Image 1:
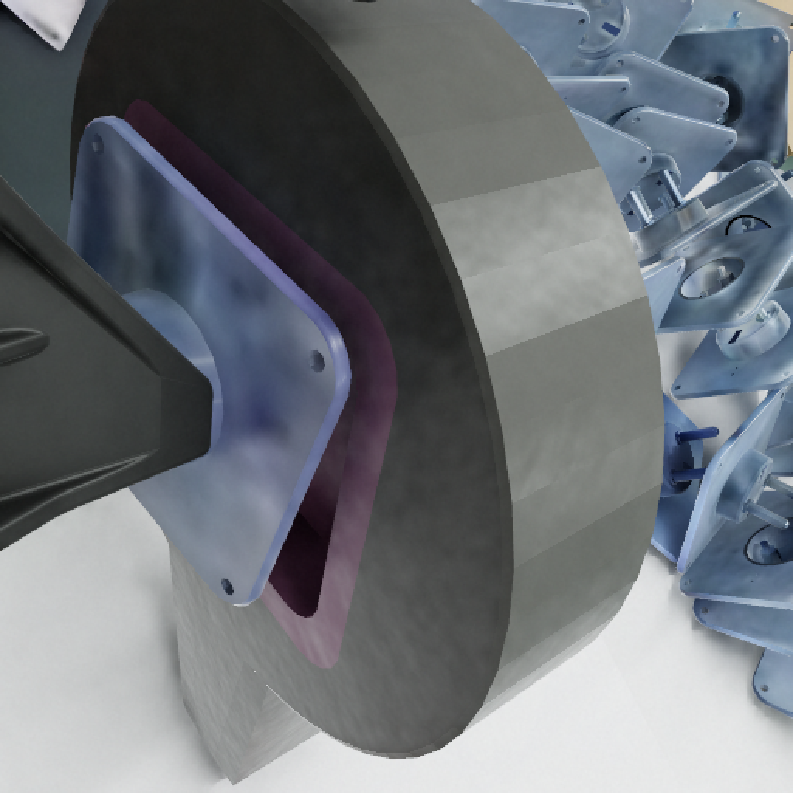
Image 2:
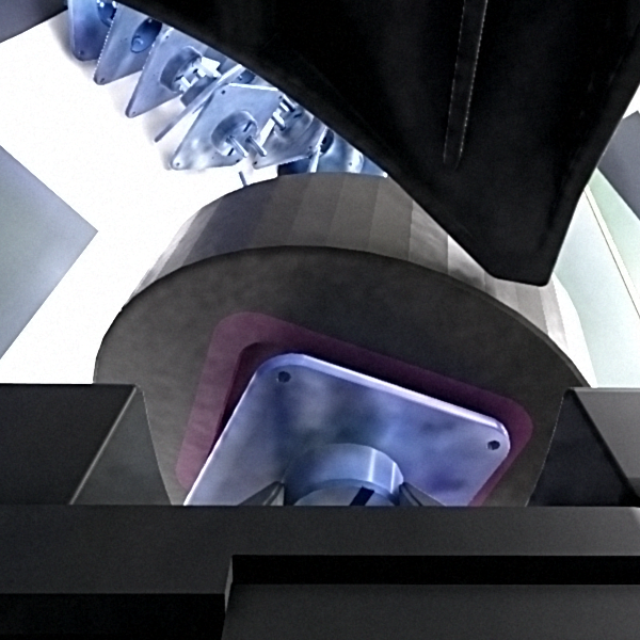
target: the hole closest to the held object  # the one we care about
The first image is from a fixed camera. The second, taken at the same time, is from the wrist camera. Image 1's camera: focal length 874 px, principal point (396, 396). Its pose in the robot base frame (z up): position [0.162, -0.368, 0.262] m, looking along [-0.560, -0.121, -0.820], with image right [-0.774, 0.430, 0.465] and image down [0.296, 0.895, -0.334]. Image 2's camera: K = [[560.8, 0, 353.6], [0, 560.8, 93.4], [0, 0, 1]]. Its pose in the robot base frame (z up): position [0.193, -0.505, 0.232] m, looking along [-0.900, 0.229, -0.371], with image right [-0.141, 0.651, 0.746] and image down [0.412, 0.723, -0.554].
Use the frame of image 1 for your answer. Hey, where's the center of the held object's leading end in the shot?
(181, 371)
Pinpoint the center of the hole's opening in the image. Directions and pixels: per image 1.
(228, 393)
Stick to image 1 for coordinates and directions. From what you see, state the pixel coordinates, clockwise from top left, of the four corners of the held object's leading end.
(100, 93), (371, 350), (252, 619), (58, 384)
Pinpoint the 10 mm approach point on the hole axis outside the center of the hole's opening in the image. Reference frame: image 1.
(178, 410)
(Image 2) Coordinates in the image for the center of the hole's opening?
(337, 454)
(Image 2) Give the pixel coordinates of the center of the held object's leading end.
(342, 473)
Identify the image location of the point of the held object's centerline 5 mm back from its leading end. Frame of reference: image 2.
(342, 494)
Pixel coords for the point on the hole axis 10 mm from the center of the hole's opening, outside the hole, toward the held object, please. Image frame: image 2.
(330, 493)
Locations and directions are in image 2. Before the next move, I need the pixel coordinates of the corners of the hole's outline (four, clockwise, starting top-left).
(246, 331), (505, 421), (412, 556), (198, 482)
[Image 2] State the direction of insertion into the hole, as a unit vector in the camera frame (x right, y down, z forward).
[0.14, -0.41, 0.90]
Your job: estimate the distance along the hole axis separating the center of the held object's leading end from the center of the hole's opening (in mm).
9.8
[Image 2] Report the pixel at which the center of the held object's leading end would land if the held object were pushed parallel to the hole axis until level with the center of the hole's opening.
(348, 436)
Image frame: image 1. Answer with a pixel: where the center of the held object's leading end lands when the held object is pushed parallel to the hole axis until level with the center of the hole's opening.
(232, 356)
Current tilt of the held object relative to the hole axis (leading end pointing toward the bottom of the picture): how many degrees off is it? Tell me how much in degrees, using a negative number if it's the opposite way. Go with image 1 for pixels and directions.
-1
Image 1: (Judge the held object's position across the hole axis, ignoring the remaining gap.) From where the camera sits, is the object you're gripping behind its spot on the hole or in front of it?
In front
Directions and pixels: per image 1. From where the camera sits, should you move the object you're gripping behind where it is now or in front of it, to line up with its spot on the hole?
Behind
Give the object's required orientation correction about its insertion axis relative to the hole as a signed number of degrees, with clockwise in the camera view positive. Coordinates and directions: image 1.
-8°
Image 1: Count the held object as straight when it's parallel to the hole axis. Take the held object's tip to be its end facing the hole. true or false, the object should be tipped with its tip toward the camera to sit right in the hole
true
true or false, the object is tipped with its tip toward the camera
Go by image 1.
false
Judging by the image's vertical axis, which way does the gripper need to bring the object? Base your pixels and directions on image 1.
Down
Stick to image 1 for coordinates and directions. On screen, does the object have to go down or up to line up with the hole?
Down
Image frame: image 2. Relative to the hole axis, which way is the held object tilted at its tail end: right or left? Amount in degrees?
9° right
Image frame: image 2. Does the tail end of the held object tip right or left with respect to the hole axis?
Right
